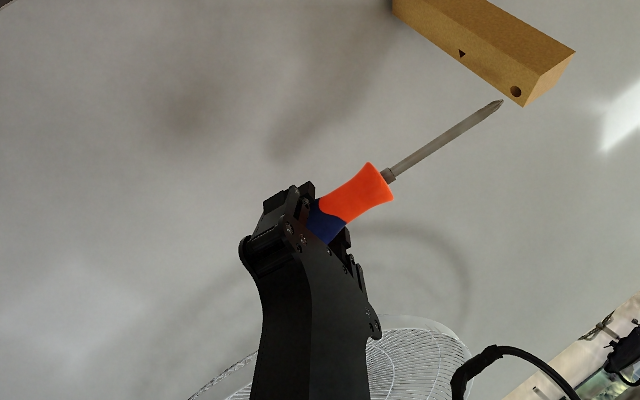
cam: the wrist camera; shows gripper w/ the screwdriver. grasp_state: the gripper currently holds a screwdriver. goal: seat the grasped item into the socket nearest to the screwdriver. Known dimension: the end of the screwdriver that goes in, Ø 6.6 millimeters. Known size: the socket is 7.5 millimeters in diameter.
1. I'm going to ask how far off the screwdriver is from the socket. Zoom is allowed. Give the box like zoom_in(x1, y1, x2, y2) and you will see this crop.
zoom_in(460, 60, 560, 160)
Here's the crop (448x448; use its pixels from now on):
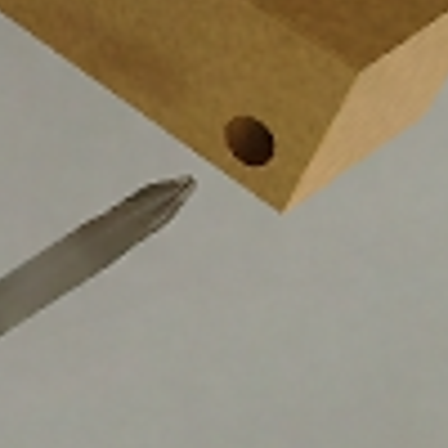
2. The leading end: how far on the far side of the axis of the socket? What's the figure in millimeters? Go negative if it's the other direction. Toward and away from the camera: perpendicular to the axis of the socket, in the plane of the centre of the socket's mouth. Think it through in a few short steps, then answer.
Leading end at (193, 181), socket at (249, 141)
Gap along the axis ≈ 10.0 mm
Pushed straight in, it lands at (252, 139)
Its miss has a component of 3.5 px toward the camera
Scale that way ≈ 5.9 px/mm
Offset = 3.5 / 5.9 = 0.6 mm
Answer: -0.6
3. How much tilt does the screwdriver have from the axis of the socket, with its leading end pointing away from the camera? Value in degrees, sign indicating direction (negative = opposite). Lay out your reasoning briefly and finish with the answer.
Leading end at (193, 181)
20 mm back along its center line: (53, 272)
If it were straight, that would be at (72, 264)
The difference has a component of 25.3 px away from the camera
At about 4.7 px/mm, that's 25.3 / 4.7 = 5.4 mm
Its back end leans asin(5.4 / 20) = 16° that way, so its leading end points toward the camera
Answer: -16
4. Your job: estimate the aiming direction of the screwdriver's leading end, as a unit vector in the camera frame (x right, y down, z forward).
[0.81, -0.55, -0.19]
